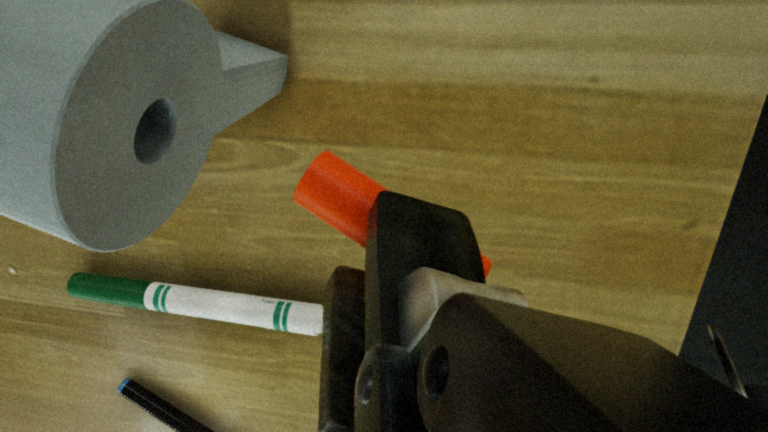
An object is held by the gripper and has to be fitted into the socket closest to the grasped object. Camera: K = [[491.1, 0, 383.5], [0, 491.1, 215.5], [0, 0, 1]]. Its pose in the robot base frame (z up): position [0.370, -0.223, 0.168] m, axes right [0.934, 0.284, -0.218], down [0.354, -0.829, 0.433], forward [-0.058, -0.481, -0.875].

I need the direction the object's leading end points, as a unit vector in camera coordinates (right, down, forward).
[-0.83, -0.55, 0.05]
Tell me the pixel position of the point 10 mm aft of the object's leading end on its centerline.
(346, 198)
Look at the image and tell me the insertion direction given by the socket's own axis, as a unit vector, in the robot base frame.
[-1.00, 0.00, 0.00]
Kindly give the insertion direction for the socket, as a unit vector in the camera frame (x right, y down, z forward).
[-0.93, -0.35, 0.06]
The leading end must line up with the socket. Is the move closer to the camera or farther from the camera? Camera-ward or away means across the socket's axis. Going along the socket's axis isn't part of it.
Farther
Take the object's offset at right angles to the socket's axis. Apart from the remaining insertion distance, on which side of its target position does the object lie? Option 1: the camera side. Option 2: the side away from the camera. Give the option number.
1
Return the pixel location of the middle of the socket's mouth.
(156, 132)
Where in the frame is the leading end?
(310, 175)
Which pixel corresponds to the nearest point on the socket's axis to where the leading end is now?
(308, 189)
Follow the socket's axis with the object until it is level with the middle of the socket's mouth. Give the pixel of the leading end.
(156, 117)
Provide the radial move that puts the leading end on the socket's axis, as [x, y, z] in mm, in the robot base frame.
[0.0, -4.1, -0.7]
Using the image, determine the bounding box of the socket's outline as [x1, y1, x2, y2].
[133, 98, 177, 164]
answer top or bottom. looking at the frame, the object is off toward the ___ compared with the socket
top
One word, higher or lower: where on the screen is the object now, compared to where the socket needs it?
higher
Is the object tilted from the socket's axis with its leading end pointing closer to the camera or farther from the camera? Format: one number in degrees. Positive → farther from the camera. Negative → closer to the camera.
0.0
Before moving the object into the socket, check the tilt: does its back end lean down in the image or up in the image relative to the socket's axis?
Down
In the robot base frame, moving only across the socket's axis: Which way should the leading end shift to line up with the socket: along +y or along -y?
-y
